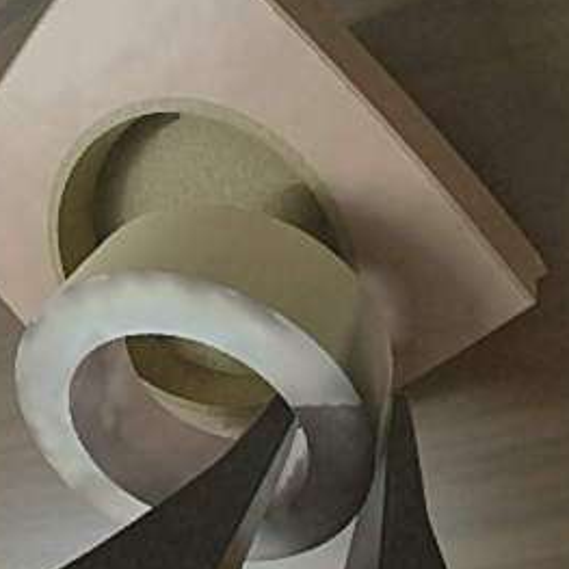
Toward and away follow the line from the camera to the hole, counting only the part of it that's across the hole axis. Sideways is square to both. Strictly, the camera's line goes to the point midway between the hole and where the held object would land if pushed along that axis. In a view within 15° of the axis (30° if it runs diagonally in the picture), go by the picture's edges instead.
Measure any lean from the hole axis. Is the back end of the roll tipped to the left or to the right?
right
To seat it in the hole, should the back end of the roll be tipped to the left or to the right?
left
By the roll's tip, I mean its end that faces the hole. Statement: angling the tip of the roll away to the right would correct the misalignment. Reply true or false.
true
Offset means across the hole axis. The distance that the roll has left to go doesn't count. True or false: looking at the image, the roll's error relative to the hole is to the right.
True
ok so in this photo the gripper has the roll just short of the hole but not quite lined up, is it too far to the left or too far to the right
too far to the right
